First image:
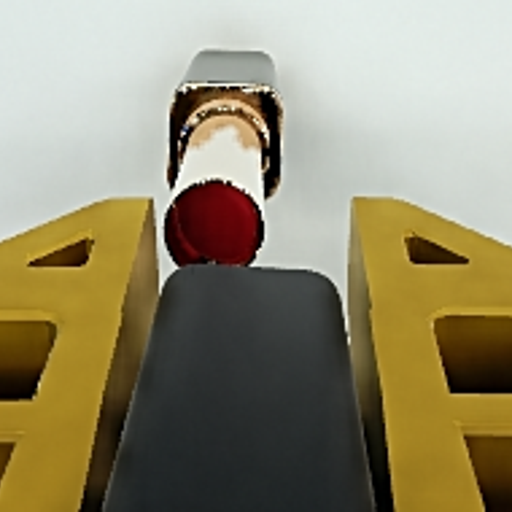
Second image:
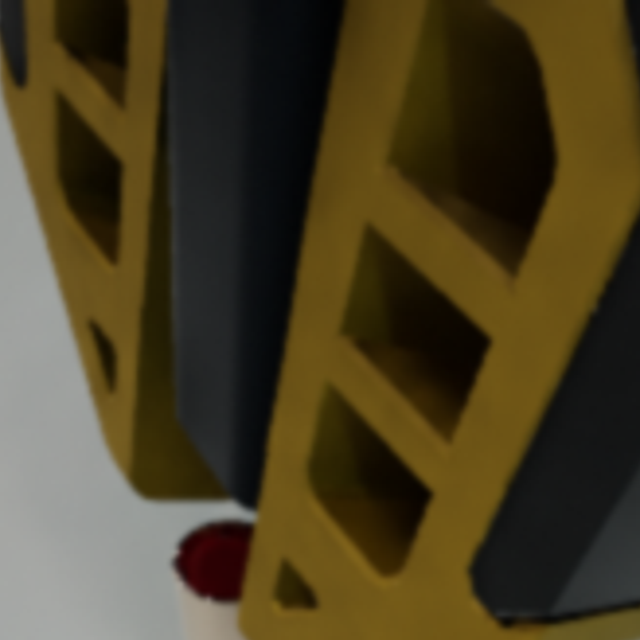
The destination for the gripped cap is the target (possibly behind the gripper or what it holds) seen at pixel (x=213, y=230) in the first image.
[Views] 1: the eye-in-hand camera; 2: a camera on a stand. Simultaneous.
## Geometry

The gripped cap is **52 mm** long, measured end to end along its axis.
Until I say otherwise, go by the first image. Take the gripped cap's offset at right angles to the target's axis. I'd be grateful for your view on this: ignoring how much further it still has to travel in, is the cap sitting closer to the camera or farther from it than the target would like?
farther

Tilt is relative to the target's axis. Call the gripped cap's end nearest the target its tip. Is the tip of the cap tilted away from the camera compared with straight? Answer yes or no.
no

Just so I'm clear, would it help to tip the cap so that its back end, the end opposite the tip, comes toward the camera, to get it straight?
Yes

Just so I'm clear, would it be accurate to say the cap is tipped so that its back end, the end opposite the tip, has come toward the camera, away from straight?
No

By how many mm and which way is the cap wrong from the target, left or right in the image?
4 mm right

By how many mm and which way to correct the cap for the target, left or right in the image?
4 mm left
